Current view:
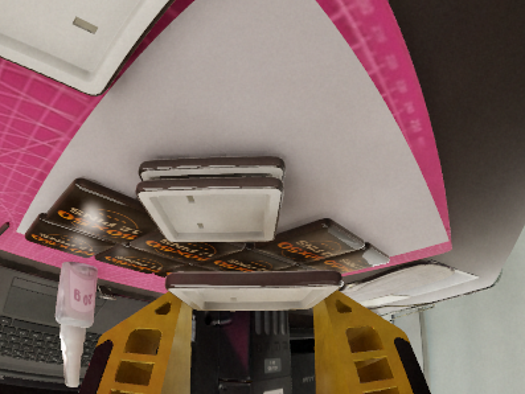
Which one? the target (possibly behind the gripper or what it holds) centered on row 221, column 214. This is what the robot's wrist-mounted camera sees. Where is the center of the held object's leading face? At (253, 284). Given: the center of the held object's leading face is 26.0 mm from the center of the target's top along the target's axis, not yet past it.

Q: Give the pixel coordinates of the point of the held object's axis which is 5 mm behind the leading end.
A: (253, 298)
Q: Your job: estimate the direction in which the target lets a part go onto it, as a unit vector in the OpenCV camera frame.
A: [-0.01, -0.91, 0.42]
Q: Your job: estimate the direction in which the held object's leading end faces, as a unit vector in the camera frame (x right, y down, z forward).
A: [0.00, -0.91, 0.41]
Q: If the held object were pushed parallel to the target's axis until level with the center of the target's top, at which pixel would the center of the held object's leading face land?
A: (252, 216)
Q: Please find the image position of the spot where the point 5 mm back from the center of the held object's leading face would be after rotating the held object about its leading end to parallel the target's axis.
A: (253, 298)
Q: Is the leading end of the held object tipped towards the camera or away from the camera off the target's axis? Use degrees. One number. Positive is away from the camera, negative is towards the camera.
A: 0
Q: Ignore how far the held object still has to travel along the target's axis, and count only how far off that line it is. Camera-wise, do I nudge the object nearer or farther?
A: farther
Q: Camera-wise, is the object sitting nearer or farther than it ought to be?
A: nearer
